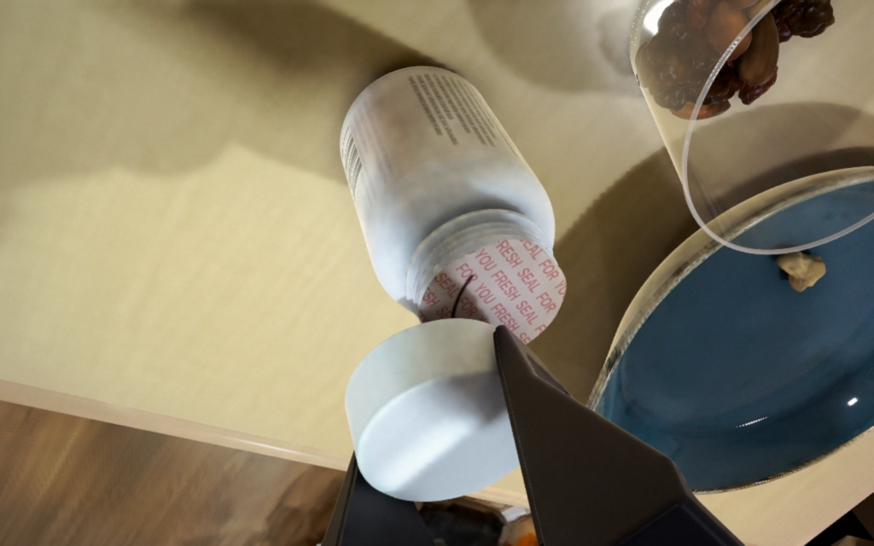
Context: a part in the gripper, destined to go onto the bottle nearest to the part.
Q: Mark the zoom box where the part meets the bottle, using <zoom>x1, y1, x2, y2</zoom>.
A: <zoom>190, 110, 590, 510</zoom>
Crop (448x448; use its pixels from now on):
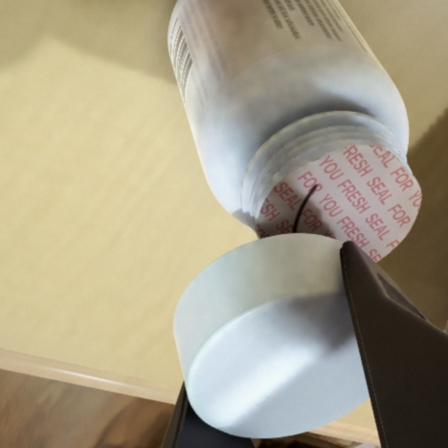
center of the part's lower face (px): (275,310)
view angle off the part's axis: 49°
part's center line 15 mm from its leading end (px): (293,364)
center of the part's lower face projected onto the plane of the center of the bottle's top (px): (266,284)
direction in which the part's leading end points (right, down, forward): [-0.25, -0.61, 0.76]
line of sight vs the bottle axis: 45°
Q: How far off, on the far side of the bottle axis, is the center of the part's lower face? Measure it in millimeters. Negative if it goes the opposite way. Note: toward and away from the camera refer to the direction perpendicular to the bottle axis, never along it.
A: 10
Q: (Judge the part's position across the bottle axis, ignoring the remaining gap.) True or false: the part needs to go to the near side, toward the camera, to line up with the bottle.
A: True
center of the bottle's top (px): (343,218)
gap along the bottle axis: 8 mm
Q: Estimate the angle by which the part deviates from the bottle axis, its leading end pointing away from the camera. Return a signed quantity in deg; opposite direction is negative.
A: 0
